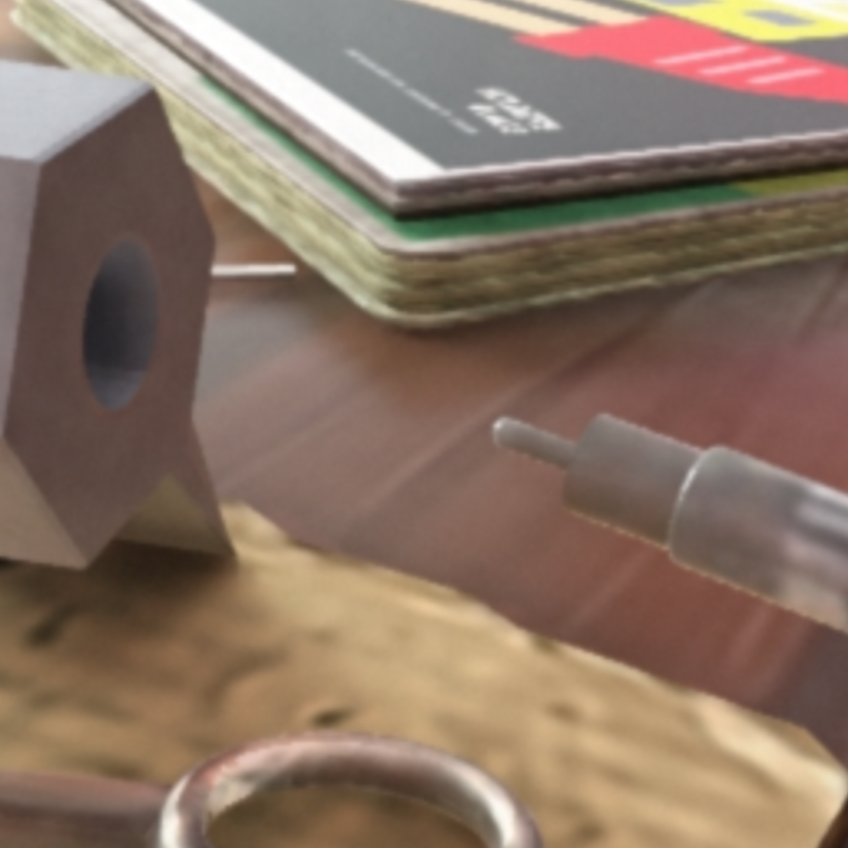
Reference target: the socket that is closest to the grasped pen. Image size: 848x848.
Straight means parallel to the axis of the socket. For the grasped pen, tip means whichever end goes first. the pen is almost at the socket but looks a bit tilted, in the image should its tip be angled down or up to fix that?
its tip should be angled down.
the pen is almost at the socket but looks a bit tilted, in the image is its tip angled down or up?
its tip is angled up.
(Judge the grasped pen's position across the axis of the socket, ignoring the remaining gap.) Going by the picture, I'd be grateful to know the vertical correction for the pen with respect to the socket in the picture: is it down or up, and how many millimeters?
Up, 3.7 mm
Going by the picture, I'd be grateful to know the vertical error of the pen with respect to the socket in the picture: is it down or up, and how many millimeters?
Down, 3.7 mm
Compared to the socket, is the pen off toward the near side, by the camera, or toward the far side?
Toward the near side, 1.5 mm.
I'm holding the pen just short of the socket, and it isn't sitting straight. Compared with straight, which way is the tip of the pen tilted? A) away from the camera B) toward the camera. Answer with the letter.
A
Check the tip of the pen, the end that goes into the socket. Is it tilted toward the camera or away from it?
Away from it
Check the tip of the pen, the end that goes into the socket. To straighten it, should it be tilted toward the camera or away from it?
Toward the camera
